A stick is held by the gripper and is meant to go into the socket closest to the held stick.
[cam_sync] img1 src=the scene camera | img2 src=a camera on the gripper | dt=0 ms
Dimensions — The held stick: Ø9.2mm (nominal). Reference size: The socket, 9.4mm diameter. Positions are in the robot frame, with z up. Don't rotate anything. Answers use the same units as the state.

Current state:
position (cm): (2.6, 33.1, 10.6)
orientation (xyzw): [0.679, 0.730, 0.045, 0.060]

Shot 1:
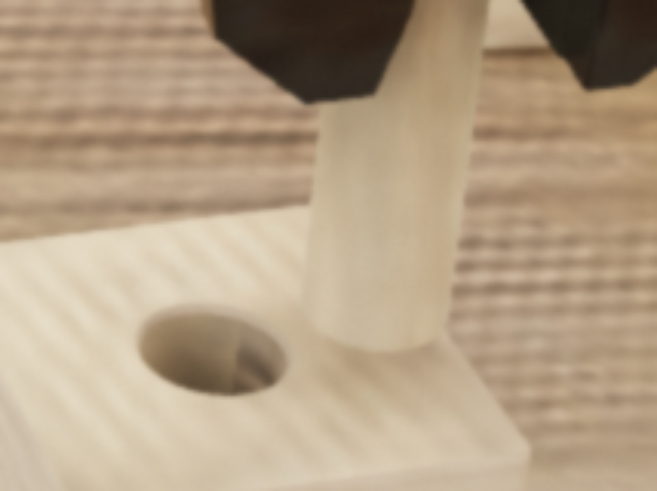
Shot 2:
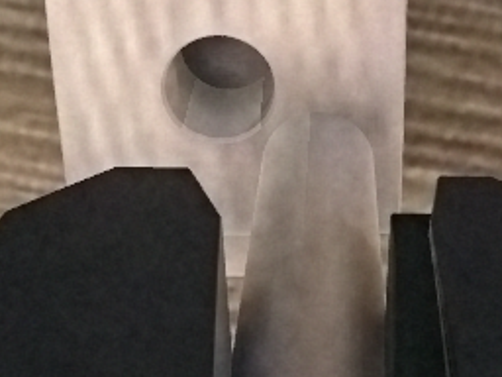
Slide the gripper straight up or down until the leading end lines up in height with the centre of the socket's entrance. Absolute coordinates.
(2.6, 33.1, 10.2)
